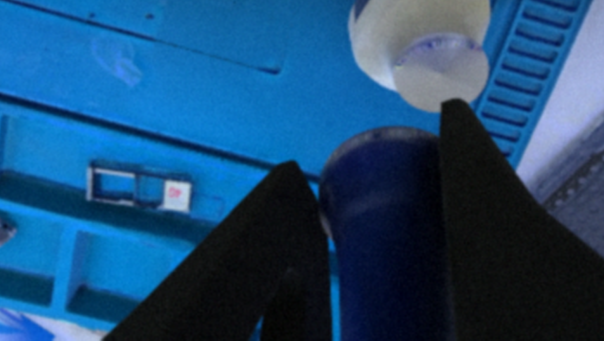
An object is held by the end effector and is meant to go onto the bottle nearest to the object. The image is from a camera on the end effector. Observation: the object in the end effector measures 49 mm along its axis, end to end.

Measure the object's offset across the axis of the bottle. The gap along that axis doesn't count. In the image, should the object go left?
No

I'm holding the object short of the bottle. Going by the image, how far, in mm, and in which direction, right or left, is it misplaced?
10.2 mm, left

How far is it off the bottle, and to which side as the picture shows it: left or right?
10.2 mm to the left

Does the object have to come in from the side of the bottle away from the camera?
Yes

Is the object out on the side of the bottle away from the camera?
Yes

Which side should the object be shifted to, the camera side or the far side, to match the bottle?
The camera side, 6.6 mm.
